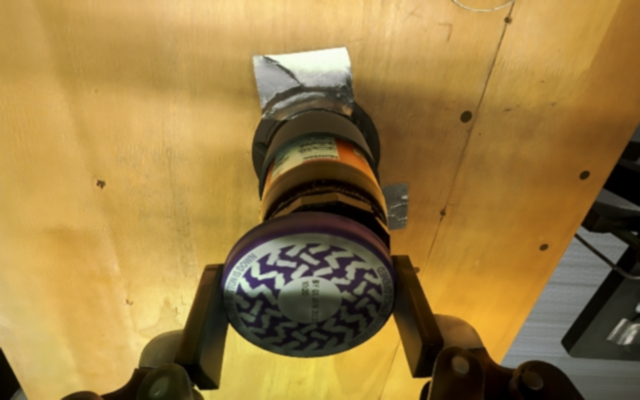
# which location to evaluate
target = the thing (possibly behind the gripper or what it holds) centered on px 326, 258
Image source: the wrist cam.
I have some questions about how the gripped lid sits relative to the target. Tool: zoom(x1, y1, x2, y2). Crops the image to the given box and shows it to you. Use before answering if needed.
zoom(180, 100, 480, 400)
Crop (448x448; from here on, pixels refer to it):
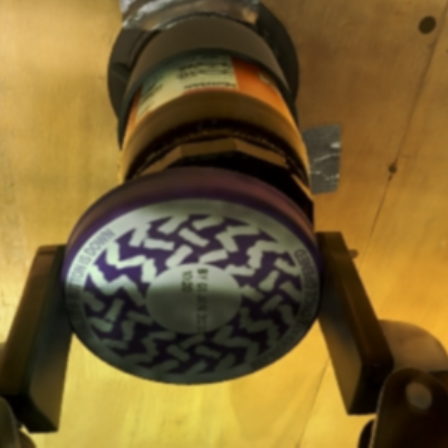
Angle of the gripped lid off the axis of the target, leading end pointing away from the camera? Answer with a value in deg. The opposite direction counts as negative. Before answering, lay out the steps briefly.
If it were straight, the gripped lid would be seen about 43° from end-on
It's seen about 44° from end-on
Its rear end leans 44 - 43 = 1° farther from the camera, so its leading end points closer to the camera
Answer: -1
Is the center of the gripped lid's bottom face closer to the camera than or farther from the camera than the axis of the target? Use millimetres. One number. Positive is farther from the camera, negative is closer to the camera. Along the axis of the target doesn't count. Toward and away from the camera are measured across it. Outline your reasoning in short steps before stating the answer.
Leading end at (193, 274), target at (219, 236)
Gap along the axis ≈ 21.5 mm
Pushed straight on, it lands at (192, 225)
Its miss has a component of 12.3 px closer to the camera
Scale that way ≈ 2.62 px/mm
Offset = 12.3 / 2.62 = 4.7 mm
Answer: -4.7
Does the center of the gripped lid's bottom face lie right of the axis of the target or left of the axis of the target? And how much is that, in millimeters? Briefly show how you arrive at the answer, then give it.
Leading end at (193, 274), target at (219, 236)
Gap along the axis ≈ 21.5 mm
Pushed straight on, it lands at (192, 225)
Its miss has a component of 26.5 px left
Scale that way ≈ 3.25 px/mm
Offset = 26.5 / 3.25 = 8.2 mm
Answer: Left, 8.2 mm
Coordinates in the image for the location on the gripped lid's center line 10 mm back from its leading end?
(193, 303)
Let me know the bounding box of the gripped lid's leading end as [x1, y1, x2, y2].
[64, 165, 319, 359]
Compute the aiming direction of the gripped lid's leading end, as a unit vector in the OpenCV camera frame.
[-0.04, -0.48, 0.88]
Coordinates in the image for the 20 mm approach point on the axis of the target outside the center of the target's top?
(224, 282)
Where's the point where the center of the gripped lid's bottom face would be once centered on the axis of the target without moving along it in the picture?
(224, 286)
